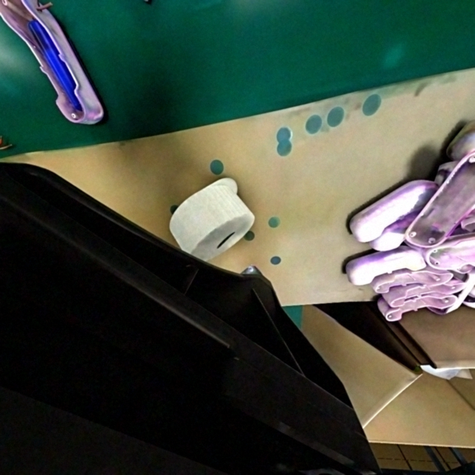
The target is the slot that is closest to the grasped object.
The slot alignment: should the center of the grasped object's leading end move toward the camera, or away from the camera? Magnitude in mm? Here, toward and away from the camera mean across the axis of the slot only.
Unclear from this view: probably between 9.0 mm toward and 6.0 mm away. I'd look again from closer, or from another side.
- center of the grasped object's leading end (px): (244, 269)
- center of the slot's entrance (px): (224, 240)
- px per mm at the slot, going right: 1.1
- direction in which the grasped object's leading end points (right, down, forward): [-0.59, -0.77, 0.23]
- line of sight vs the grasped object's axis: 88 deg
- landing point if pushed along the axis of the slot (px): (223, 240)
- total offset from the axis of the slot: 3.7 mm
